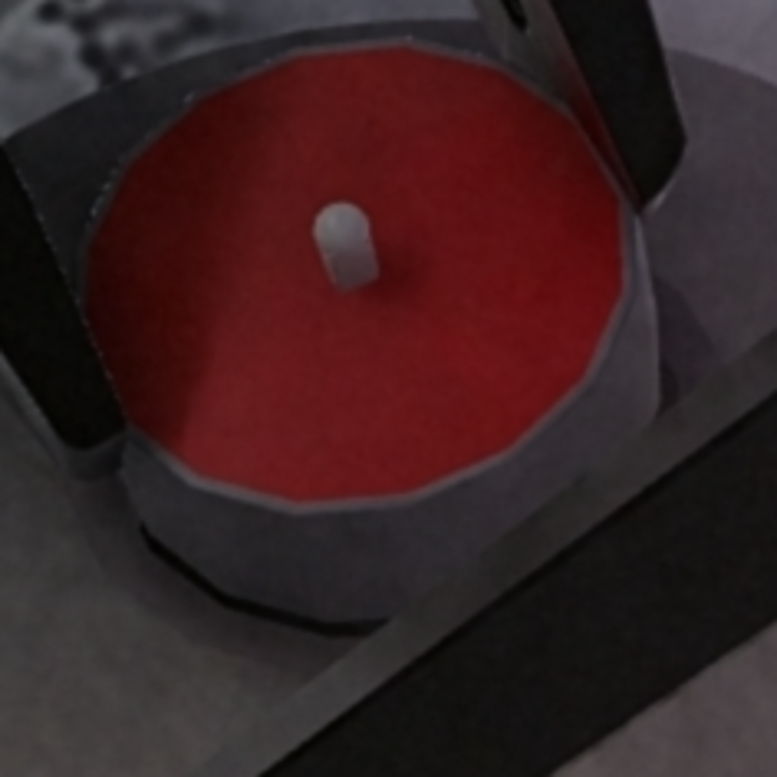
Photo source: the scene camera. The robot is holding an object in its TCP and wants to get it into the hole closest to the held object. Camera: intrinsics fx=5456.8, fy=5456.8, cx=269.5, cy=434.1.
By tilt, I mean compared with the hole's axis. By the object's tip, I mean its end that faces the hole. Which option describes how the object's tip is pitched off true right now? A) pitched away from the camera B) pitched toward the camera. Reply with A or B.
A

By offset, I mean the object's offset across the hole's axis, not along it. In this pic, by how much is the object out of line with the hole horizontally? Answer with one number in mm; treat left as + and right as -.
+0.7 mm

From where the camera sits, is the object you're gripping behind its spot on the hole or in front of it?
In front

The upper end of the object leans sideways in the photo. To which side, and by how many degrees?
Left, 5°

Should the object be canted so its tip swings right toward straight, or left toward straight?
Left
